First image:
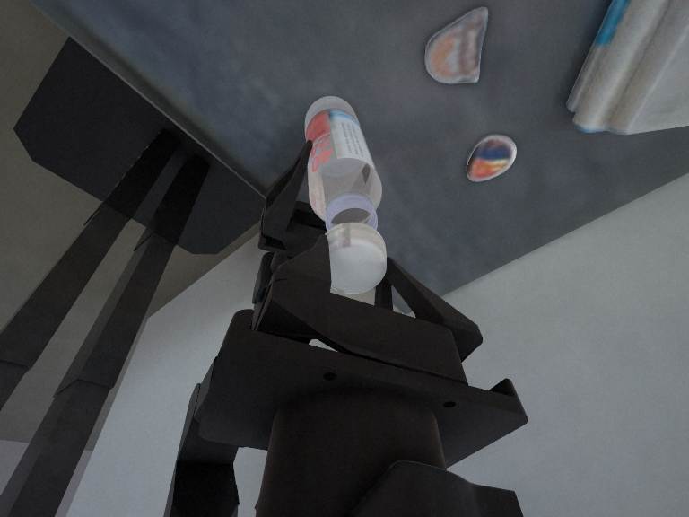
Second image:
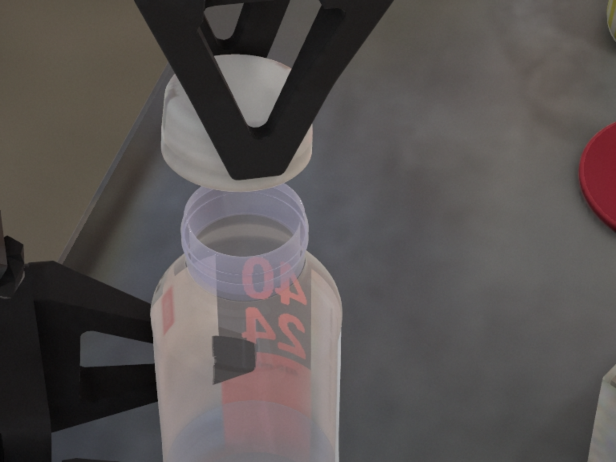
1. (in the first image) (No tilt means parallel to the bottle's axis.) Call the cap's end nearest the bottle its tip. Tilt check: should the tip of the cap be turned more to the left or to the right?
left
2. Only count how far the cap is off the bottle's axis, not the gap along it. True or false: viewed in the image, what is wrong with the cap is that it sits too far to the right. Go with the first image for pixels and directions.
False
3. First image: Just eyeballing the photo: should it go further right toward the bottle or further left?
It should go further right.
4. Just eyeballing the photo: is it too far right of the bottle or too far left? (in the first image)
It's too far left.
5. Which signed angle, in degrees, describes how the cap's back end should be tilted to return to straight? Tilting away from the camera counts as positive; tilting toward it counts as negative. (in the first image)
+8.8°
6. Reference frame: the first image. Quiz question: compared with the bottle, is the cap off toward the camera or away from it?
Toward it
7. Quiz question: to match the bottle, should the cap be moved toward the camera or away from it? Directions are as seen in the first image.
Away from it
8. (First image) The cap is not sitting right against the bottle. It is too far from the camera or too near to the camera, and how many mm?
Too near to the camera, by 0.7 mm.
